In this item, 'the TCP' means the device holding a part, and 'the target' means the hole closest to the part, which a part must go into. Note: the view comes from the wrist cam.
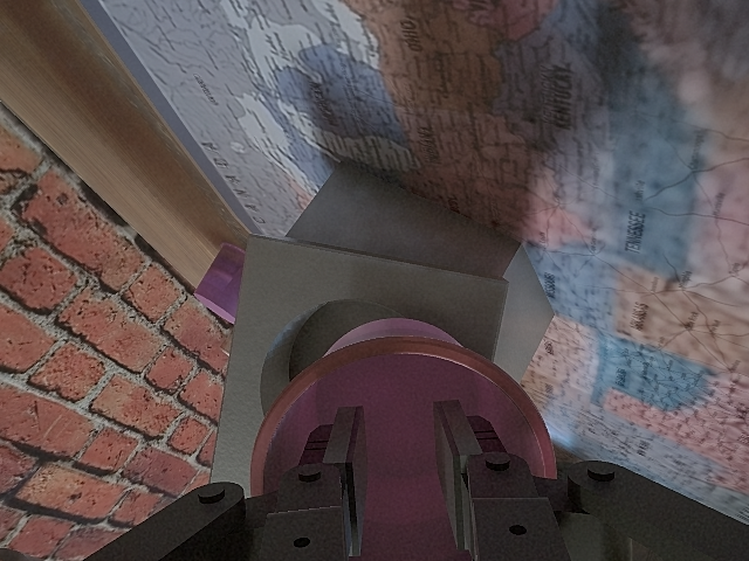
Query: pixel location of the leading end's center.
(396, 400)
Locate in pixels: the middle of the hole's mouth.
(350, 394)
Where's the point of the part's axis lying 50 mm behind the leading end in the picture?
(402, 481)
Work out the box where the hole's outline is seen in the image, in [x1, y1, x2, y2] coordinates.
[260, 299, 446, 487]
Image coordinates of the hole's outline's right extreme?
(447, 398)
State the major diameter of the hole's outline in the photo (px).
192 px
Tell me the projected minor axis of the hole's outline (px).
182 px
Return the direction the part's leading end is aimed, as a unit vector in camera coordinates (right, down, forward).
[0.01, -0.17, 0.99]
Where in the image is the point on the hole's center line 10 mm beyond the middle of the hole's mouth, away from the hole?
(344, 401)
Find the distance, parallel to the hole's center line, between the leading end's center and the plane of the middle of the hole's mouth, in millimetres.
7.9 mm
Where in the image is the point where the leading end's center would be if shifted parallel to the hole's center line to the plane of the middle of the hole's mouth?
(399, 394)
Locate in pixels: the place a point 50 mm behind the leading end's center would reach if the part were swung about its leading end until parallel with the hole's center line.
(369, 456)
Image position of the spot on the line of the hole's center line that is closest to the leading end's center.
(345, 400)
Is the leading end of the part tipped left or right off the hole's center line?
Left
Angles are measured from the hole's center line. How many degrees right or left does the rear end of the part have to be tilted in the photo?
9° left.
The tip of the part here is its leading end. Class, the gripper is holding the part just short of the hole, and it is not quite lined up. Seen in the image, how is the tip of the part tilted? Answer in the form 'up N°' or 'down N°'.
up 7°
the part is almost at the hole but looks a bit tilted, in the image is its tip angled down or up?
its tip is angled up.
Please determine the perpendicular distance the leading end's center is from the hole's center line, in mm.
16.9 mm
